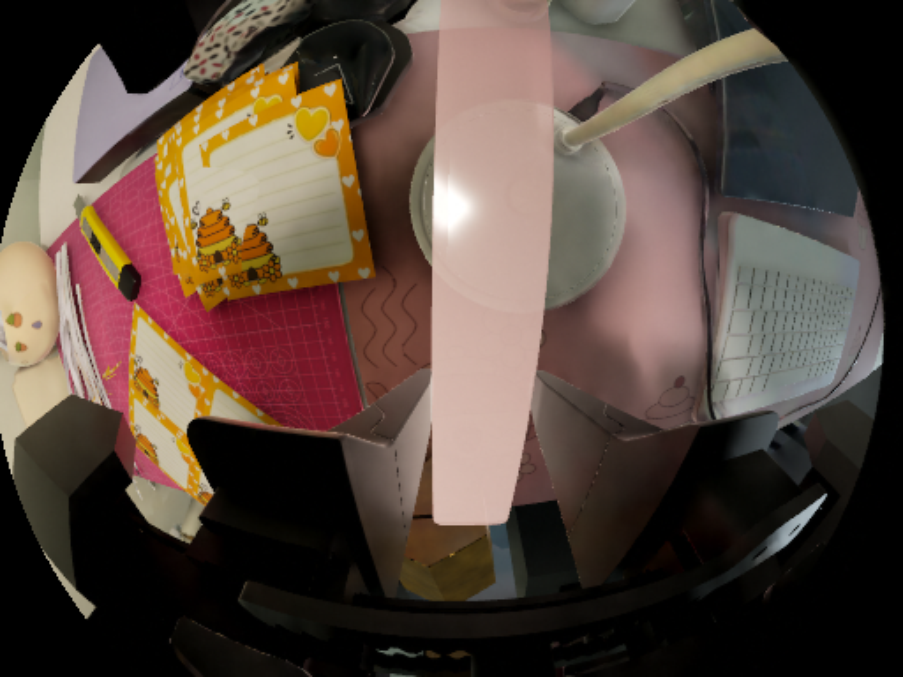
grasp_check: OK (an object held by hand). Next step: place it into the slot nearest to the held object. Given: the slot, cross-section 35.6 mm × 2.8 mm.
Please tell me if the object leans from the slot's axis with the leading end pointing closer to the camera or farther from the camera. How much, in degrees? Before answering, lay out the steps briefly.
Leading end at x=470, y=523
50 mm back along its center line: x=478, y=445
If it were straight, that would be at x=452, y=445
The difference has a component of 5.2 px closer to the camera
At about 1.64 px/mm, that's 5.2 / 1.64 = 3.2 mm
Its back end leans asin(3.2 / 50) = 4° that way, so its leading end points farther from the camera
Final answer: Farther, 4°

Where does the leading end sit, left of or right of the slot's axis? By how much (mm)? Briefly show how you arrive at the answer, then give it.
Leading end at x=470, y=523, slot at x=431, y=516
Gap along the axis ≈ 3.0 mm
Pushed straight in, it lands at x=471, y=527
Its miss has a component of 35.1 px right
Scale that way ≈ 2.03 px/mm
Offset = 35.1 / 2.03 = 17.3 mm
Final answer: Right, 17.3 mm

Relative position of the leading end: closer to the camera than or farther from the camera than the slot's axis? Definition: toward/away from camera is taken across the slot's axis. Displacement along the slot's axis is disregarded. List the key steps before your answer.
Leading end at x=470, y=523, slot at x=431, y=516
Gap along the axis ≈ 3.0 mm
Pushed straight in, it lands at x=471, y=527
Its miss has a component of 21.1 px closer to the camera
Scale that way ≈ 1.51 px/mm
Offset = 21.1 / 1.51 = 14.0 mm
Final answer: Closer

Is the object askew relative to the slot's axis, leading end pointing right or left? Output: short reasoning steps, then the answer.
Leading end at x=470, y=523
50 mm back along its center line: x=478, y=445
If it were straight, that would be at x=452, y=445
The difference has a component of 24.6 px right
At about 2.64 px/mm, that's 24.6 / 2.64 = 9.3 mm
Its back end leans asin(9.3 / 50) = 11° that way, so its leading end points left
Final answer: Left

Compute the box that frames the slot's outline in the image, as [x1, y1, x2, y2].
[398, 511, 466, 519]

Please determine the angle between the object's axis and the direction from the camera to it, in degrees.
37°

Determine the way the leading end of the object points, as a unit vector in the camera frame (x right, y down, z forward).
[-0.02, 0.94, 0.35]
